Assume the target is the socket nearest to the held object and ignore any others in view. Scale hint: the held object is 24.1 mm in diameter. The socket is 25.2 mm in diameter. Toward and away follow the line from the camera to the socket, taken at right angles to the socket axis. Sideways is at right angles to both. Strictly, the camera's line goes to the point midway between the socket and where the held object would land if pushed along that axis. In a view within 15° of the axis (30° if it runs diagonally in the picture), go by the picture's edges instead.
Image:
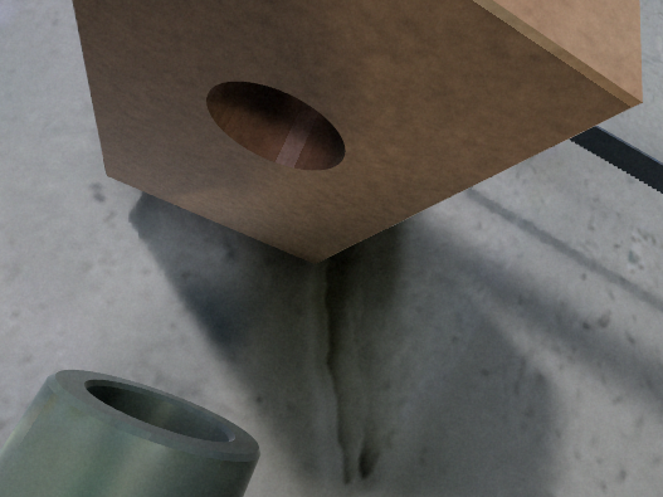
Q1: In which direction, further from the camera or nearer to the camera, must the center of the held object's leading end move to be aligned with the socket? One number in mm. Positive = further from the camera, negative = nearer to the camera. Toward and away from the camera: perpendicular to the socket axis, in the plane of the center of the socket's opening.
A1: +8.3

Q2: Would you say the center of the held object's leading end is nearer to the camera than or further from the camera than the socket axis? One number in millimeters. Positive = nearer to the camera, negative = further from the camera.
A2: +8.3

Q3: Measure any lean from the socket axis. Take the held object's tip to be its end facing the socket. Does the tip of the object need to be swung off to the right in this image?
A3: No.

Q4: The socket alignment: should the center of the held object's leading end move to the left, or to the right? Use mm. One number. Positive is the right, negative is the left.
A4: -2.7

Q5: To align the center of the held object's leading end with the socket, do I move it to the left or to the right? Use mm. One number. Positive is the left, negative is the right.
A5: +2.7

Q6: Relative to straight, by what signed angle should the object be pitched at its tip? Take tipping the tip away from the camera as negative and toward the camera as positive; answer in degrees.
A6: -5°

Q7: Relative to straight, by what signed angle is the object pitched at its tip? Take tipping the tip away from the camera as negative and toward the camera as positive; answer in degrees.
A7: +5°
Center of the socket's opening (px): (276, 131)
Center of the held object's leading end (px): (163, 409)
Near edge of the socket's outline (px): (292, 95)
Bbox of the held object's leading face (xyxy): [50, 368, 263, 456]
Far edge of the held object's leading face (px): (169, 392)
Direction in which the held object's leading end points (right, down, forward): [0.34, -0.82, 0.45]
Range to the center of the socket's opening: 8.1 cm
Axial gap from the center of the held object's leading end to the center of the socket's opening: 42.2 mm
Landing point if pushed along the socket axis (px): (301, 116)
